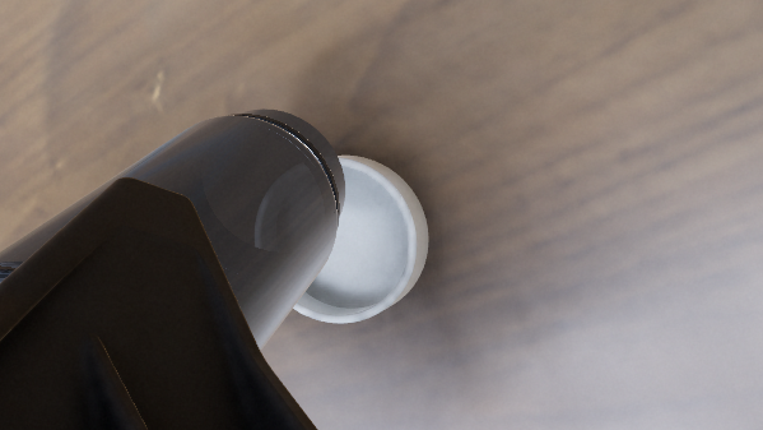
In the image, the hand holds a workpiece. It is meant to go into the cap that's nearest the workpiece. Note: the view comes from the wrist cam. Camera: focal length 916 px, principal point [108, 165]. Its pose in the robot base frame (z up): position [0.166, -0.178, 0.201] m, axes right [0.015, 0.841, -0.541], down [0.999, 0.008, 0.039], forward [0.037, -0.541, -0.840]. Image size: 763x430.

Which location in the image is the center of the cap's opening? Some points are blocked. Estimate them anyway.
[330, 240]
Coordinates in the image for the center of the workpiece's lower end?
[270, 182]
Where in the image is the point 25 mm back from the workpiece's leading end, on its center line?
[221, 227]
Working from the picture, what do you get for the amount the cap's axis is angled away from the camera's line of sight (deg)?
20.2 deg
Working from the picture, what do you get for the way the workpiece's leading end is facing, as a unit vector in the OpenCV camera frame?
[0.49, -0.31, 0.81]
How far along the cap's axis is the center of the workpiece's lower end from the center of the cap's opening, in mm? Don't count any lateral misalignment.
17.1 mm
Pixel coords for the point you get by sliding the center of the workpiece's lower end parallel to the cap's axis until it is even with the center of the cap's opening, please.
[301, 177]
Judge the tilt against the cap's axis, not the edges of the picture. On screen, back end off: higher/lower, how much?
Lower, 15.7°
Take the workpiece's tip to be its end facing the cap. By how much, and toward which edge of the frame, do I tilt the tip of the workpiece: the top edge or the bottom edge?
15.7° toward the bottom edge
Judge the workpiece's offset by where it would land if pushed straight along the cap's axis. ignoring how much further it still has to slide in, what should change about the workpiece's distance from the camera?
make it closer
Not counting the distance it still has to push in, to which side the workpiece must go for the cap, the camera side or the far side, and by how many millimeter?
To the camera side, 3.0 mm.
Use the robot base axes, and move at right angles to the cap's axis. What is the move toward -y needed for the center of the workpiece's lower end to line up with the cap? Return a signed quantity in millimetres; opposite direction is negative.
-6.3
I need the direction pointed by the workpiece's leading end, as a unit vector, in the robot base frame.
[-0.27, -0.03, -0.96]
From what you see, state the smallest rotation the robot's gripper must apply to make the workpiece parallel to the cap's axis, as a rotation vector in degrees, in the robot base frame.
[2, -16, 0]
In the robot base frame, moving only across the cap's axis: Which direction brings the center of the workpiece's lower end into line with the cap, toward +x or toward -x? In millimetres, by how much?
+x, 13.2 mm
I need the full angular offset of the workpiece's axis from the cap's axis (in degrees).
15.9 deg
